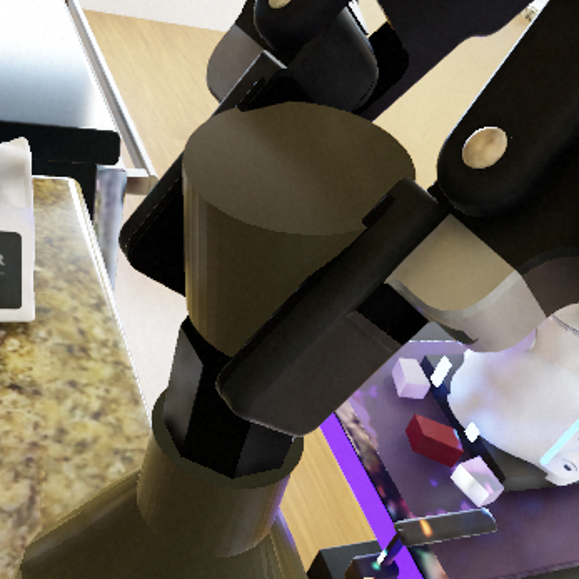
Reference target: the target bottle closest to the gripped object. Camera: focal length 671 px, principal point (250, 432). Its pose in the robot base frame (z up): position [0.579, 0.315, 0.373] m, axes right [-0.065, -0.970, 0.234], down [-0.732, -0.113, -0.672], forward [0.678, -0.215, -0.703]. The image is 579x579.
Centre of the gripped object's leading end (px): (281, 301)
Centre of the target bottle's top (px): (257, 337)
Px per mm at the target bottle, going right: 5.8
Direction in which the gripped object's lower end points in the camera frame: [-0.06, 0.59, 0.80]
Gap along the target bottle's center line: 6.6 mm
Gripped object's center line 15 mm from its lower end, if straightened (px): (308, 221)
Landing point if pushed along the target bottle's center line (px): (271, 331)
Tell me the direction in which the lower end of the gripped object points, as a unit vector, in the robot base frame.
[0.11, -0.18, -0.98]
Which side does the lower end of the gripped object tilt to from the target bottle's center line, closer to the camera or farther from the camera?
Farther
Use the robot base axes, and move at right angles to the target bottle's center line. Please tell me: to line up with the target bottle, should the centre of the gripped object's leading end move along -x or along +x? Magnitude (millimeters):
2.1 mm -x
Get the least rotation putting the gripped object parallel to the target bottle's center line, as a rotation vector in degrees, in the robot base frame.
[10, 7, 0]
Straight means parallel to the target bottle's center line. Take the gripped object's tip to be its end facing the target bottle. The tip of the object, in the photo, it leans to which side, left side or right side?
right
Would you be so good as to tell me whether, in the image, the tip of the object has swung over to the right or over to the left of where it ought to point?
It has swung 8.2° over to the right.
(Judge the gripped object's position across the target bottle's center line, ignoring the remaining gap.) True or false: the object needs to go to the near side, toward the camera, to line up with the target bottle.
True
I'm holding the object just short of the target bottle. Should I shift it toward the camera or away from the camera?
I should shift it toward the camera.
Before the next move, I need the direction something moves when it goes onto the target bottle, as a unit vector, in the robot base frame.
[0.00, 0.00, -1.00]
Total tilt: 12.3 degrees
